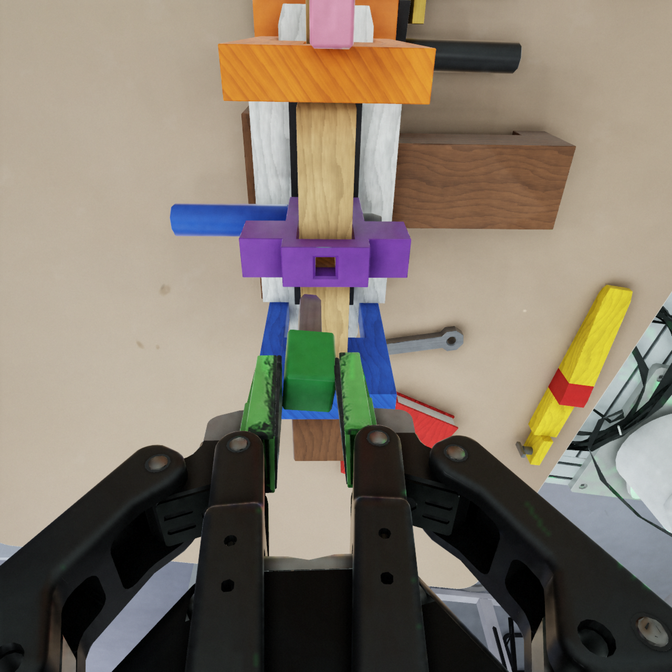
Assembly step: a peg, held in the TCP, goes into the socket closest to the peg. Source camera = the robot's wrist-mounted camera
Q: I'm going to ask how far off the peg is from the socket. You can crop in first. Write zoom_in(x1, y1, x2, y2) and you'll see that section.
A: zoom_in(240, 250, 370, 380)
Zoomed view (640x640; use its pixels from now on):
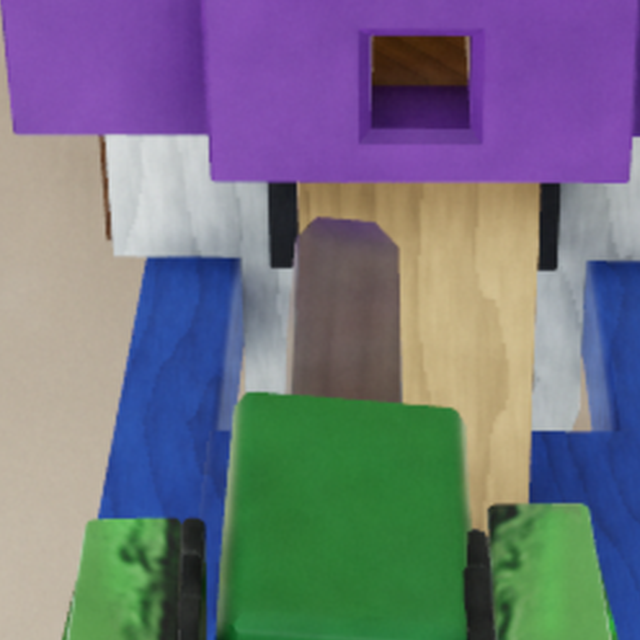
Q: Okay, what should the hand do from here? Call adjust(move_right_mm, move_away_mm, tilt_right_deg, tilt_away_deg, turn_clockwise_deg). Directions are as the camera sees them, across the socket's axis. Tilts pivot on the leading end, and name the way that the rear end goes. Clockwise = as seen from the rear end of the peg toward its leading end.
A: adjust(6.2, -7.1, -1, -7, -7)
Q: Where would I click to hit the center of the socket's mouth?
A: [421, 87]
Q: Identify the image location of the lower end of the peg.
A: [343, 243]
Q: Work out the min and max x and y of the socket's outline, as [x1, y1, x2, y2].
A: [364, 35, 478, 138]
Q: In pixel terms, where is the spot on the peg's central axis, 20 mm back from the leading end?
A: [342, 401]
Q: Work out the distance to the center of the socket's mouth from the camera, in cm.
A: 19.9 cm
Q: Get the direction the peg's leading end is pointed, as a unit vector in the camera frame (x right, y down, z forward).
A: [-0.04, -0.64, 0.77]
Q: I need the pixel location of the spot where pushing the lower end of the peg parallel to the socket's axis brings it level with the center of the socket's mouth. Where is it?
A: [346, 162]
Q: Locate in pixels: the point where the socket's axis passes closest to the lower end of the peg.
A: [422, 165]
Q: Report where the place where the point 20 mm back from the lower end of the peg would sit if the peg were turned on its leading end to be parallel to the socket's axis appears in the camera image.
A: [337, 375]
